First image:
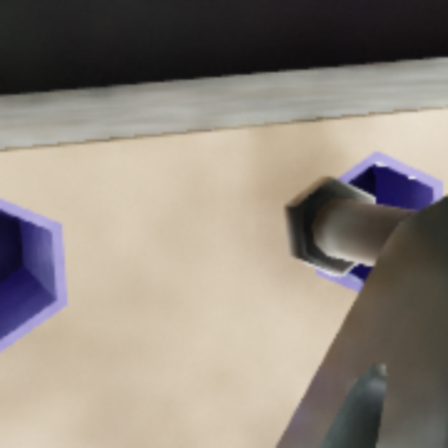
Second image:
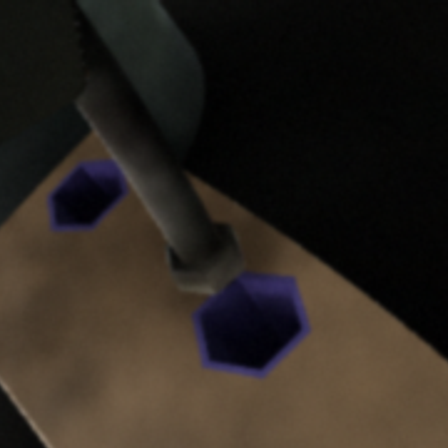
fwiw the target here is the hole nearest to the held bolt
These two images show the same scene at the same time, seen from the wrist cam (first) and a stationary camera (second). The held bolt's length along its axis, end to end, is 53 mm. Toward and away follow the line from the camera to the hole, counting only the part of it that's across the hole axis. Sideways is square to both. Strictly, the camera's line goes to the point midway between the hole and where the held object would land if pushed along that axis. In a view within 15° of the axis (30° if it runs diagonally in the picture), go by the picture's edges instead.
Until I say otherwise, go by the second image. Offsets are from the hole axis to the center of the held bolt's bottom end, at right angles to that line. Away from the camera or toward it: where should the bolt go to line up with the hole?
Toward it

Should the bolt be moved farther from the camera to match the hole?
No

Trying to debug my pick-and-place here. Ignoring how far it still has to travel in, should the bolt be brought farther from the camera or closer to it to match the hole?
Closer

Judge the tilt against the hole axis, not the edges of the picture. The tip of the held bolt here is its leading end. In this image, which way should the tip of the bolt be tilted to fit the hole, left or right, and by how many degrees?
Right, 6.2 degrees

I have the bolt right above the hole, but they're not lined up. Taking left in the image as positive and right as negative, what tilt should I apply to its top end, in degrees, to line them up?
6.2°
